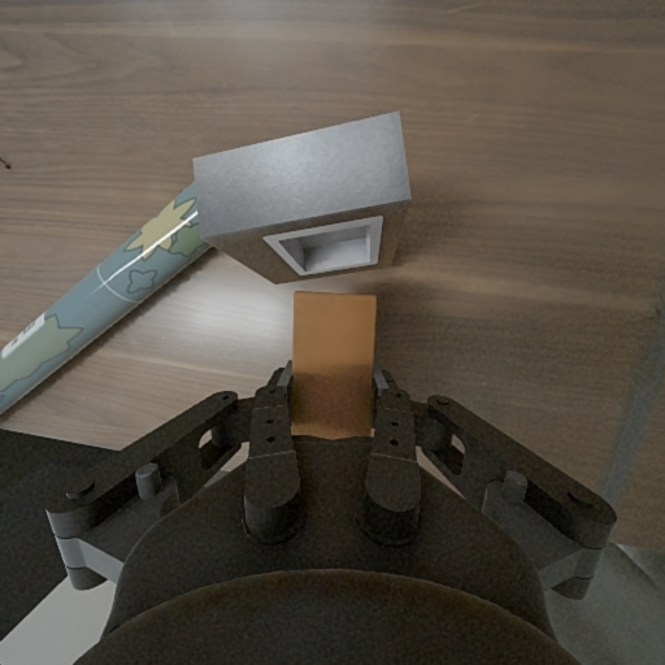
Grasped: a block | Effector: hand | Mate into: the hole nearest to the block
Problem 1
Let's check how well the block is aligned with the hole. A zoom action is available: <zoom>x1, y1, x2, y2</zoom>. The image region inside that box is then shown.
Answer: <zoom>130, 150, 510, 530</zoom>
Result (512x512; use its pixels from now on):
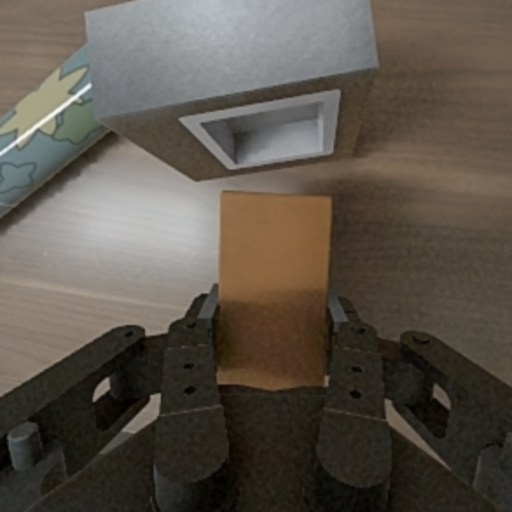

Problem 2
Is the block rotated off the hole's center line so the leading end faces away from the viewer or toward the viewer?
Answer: toward

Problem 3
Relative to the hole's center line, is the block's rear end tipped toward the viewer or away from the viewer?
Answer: away

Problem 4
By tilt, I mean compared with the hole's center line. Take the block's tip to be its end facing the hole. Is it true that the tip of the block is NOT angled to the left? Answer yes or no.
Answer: yes

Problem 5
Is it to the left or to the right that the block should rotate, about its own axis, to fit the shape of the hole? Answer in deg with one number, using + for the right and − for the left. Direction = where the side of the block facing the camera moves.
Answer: -8

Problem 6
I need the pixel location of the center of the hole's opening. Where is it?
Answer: (270, 139)

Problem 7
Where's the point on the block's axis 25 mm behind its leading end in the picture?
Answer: (272, 253)

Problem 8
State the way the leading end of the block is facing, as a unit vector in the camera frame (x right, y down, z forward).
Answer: [0.06, -0.99, -0.08]

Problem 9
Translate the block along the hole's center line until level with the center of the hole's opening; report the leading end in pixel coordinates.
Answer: (269, 140)
